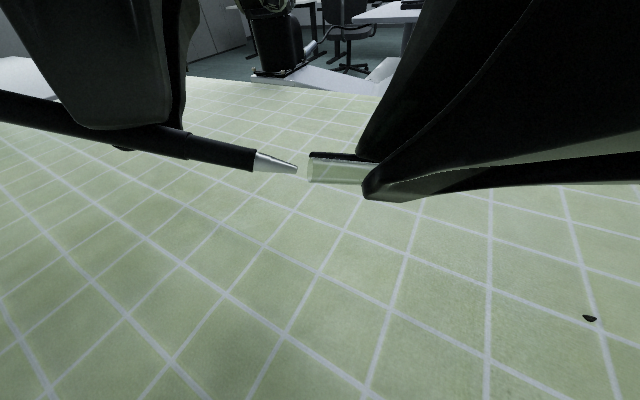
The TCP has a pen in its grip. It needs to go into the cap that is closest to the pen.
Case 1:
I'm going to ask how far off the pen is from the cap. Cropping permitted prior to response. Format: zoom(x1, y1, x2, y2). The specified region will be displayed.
zoom(220, 100, 330, 210)
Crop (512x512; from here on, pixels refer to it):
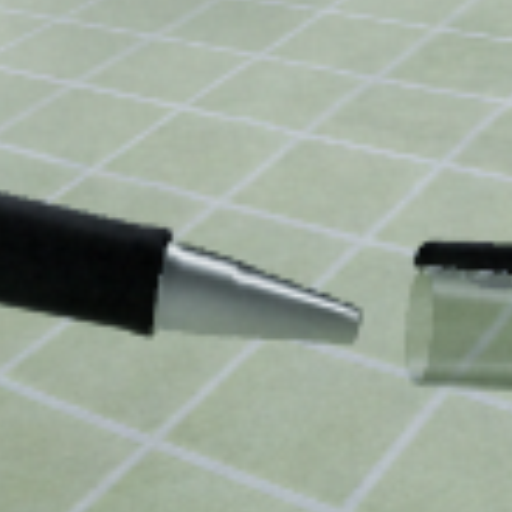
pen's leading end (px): [358, 326]
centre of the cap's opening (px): [418, 327]
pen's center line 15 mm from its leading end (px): [168, 285]
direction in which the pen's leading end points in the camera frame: [0.95, 0.18, 0.24]
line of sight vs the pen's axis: 84°
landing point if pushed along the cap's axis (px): [417, 331]

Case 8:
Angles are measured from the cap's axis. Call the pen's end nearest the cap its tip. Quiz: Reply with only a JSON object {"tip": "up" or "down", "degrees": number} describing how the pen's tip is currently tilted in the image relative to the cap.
{"tip": "down", "degrees": 8}

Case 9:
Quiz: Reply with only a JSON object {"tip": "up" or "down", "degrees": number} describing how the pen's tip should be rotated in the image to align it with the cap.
{"tip": "up", "degrees": 8}

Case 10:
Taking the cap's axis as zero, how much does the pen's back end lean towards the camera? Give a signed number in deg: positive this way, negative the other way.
-3
